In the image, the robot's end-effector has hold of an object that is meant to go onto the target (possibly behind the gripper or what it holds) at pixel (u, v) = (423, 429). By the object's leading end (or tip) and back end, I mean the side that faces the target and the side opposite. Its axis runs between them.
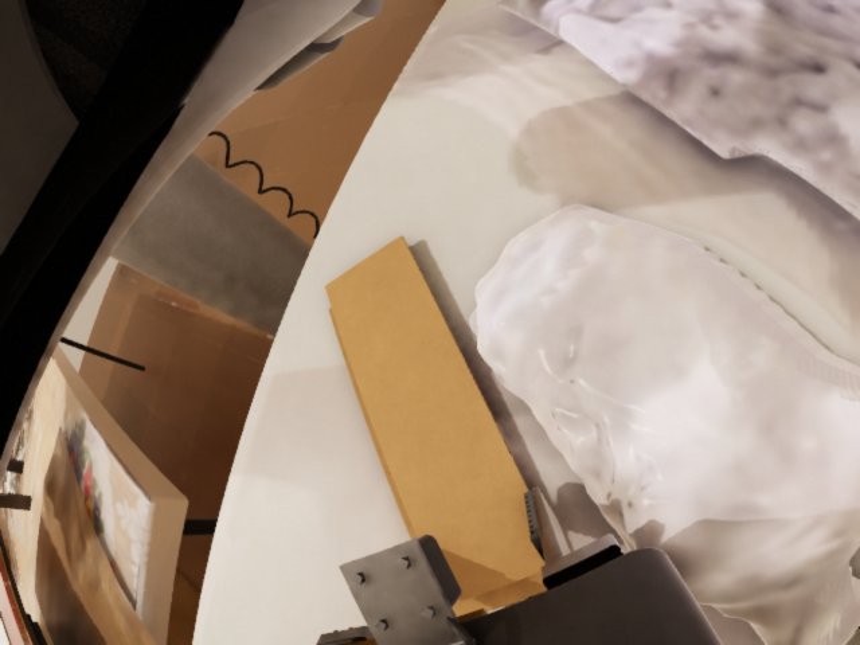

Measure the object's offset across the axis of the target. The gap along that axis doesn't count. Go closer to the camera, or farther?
Closer.
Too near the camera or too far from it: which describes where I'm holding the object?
Too far from it.
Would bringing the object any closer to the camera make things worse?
No
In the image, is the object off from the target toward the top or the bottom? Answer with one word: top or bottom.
top
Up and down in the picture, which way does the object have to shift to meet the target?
Down
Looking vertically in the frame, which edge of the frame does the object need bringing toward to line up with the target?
The bottom edge
